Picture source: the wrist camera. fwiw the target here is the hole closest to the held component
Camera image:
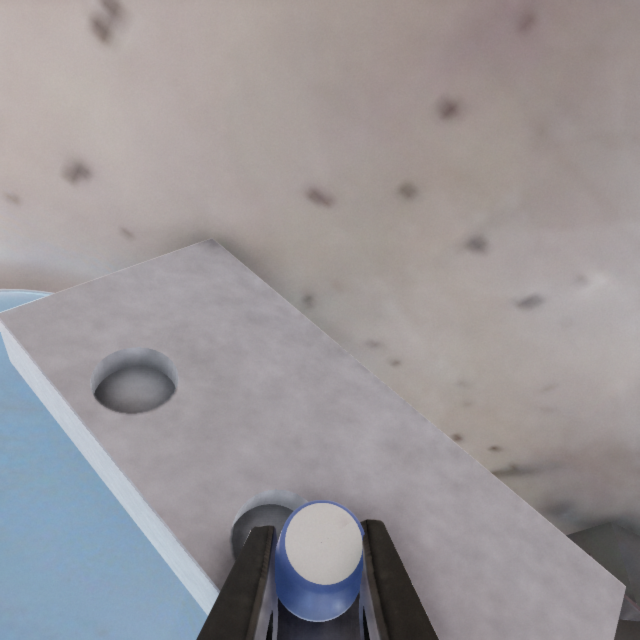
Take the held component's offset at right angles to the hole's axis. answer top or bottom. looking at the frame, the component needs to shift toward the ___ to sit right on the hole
top

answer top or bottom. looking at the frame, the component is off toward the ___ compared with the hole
bottom

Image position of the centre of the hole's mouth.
(279, 536)

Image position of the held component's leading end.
(316, 568)

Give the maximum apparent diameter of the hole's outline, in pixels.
103

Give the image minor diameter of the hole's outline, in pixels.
95

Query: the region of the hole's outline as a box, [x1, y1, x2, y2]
[230, 489, 326, 592]

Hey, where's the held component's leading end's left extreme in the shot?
(271, 567)

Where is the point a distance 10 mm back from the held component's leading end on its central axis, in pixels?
(321, 551)

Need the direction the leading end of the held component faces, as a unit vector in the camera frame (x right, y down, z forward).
[-0.09, 0.72, 0.69]

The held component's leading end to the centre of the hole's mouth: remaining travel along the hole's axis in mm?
9 mm

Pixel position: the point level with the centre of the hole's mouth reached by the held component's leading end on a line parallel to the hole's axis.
(306, 580)

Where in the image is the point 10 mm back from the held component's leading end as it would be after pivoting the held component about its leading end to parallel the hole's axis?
(329, 553)
